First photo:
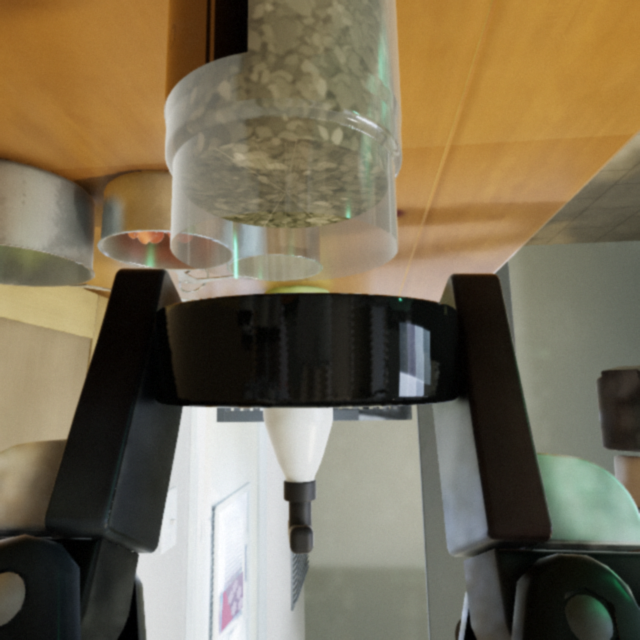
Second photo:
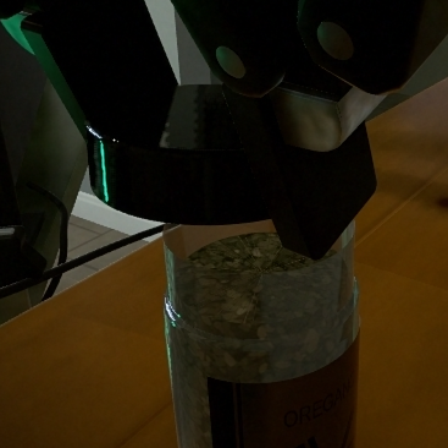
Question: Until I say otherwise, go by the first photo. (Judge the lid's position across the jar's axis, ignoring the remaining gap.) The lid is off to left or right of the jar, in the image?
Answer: Right
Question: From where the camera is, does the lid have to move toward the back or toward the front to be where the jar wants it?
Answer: back
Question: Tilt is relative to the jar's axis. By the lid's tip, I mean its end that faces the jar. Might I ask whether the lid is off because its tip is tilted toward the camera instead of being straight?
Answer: Yes
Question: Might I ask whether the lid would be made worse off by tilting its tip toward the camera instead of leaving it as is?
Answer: Yes
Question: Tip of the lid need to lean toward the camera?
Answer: No
